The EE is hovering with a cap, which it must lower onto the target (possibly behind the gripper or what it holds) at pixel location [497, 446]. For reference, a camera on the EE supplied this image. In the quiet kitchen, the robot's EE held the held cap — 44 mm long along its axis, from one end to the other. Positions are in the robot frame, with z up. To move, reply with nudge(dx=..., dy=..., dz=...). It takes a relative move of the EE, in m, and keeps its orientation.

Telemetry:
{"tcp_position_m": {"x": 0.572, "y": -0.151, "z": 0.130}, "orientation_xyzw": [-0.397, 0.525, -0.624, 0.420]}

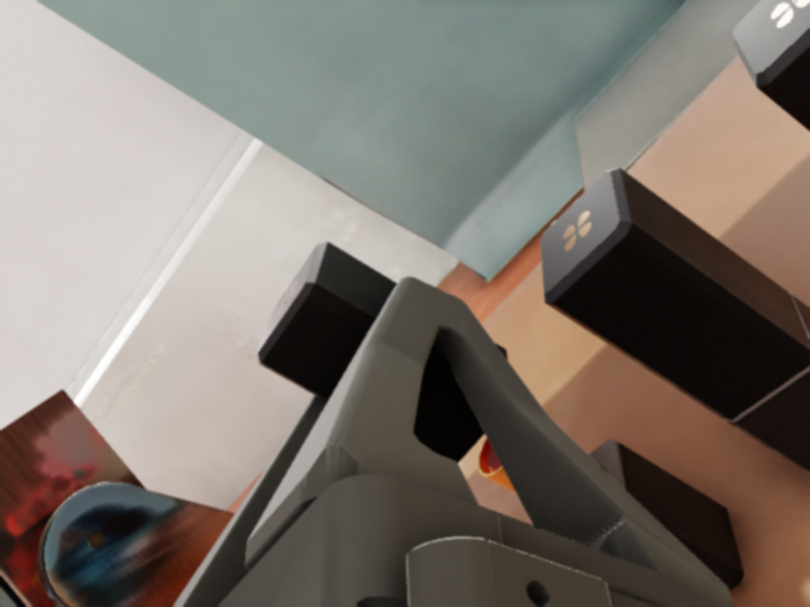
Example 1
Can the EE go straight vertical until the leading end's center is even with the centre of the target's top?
nudge(dx=0.000, dy=0.000, dz=-0.008)
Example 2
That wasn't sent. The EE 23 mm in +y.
nudge(dx=0.000, dy=0.023, dz=0.000)
